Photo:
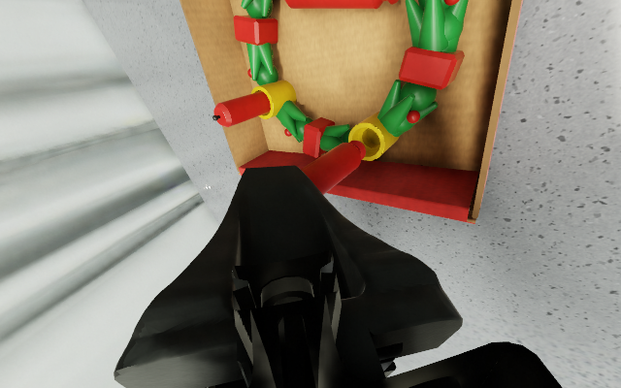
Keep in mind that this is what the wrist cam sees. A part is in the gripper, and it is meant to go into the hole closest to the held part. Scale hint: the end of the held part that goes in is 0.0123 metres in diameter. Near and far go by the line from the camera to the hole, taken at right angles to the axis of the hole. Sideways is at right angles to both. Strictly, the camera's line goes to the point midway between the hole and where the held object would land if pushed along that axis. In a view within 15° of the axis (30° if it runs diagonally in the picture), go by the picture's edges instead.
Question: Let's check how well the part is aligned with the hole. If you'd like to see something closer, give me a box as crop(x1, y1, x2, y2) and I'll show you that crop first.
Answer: crop(300, 110, 400, 210)
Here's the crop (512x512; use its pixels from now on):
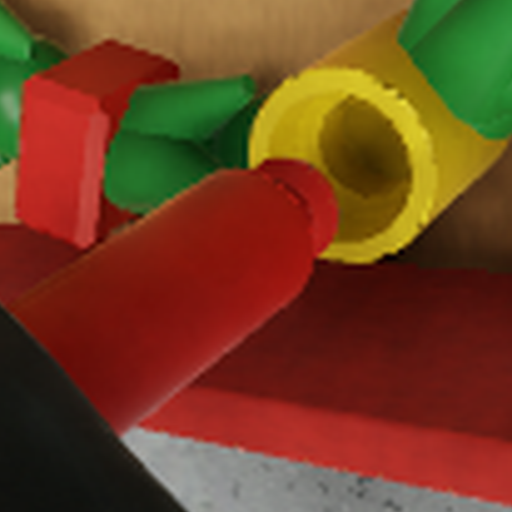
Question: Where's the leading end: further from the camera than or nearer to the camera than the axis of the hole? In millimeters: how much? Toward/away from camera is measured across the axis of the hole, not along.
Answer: 0.4 mm nearer
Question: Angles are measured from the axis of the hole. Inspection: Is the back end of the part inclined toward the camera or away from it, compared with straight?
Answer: The back end is inclined 3° away from the camera.
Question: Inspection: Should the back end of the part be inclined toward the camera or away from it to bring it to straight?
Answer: The back end should be inclined 3° toward the camera.
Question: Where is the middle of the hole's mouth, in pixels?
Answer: (337, 169)
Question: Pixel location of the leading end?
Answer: (296, 204)
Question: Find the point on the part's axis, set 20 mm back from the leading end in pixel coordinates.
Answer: (196, 276)
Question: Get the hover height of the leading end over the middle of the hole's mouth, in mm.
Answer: 11.5
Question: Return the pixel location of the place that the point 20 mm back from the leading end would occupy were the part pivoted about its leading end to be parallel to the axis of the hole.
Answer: (205, 274)
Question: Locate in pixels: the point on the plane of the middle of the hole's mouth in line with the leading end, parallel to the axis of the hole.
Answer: (341, 169)
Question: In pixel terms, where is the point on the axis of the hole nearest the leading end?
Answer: (291, 204)
